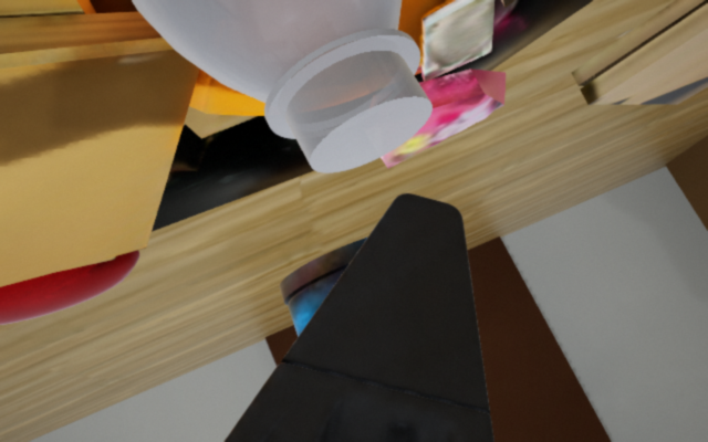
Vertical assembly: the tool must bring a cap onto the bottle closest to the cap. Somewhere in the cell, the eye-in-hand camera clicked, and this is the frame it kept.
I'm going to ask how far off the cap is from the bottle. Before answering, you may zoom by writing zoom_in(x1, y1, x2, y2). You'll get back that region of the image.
zoom_in(120, 12, 550, 442)
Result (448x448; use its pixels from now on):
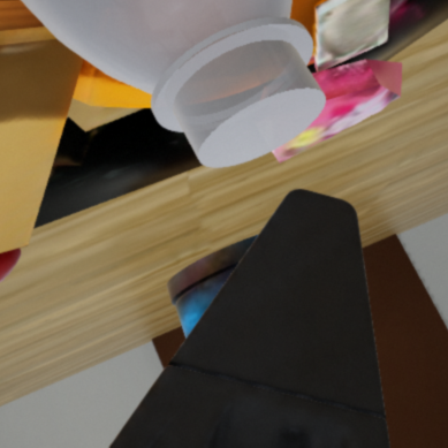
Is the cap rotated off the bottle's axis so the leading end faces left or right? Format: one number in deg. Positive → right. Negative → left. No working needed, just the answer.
+5
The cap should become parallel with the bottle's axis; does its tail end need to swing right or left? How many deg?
Right, 5°
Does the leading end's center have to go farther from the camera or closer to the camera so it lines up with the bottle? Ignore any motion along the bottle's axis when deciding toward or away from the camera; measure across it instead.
Closer
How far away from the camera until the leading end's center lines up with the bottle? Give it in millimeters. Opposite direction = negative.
-2
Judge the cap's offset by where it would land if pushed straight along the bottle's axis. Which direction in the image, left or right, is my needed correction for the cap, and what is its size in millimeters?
Right, 12 mm
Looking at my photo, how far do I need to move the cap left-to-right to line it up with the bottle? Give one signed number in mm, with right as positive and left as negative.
+12 mm
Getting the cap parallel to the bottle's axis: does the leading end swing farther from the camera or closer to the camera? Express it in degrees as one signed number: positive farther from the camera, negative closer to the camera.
-1
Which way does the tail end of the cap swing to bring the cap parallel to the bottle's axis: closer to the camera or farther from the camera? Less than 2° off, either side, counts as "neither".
neither
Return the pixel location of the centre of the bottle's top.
(262,130)
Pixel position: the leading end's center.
(251,258)
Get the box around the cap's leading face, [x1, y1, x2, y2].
[166, 220, 335, 291]
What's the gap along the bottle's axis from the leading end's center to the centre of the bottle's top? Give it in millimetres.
20 mm
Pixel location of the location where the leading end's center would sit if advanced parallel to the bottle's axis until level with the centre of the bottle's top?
(205,162)
